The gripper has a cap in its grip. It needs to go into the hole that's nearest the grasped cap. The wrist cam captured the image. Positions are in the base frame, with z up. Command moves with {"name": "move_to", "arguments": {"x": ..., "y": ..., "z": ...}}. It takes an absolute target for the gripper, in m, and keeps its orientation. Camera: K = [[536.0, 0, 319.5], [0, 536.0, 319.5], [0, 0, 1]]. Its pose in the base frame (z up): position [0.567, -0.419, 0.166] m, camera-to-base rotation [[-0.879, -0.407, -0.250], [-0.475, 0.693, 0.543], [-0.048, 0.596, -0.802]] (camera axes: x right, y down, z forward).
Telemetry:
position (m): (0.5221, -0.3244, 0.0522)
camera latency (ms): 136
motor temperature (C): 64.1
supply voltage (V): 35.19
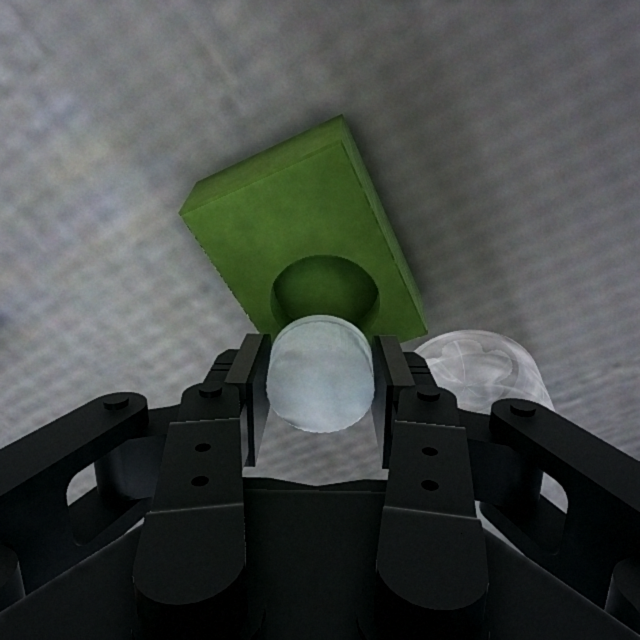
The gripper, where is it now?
(0.5221, -0.3244, 0.0522)
